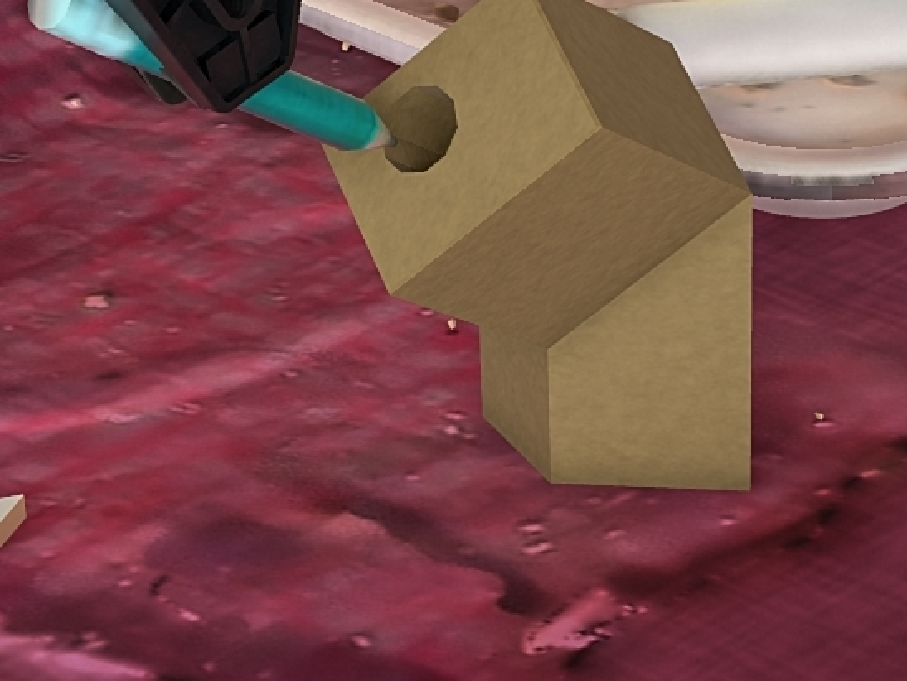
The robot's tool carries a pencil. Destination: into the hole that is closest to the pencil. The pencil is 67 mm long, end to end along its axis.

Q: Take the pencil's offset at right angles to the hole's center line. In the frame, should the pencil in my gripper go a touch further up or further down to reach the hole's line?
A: up

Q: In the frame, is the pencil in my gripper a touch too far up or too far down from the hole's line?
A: down

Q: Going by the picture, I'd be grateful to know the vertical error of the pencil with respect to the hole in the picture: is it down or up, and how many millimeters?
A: Down, 3 mm

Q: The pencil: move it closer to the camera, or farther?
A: Closer

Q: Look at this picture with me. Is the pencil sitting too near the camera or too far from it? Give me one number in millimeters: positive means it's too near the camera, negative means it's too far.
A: -2 mm

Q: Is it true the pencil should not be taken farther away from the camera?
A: Yes
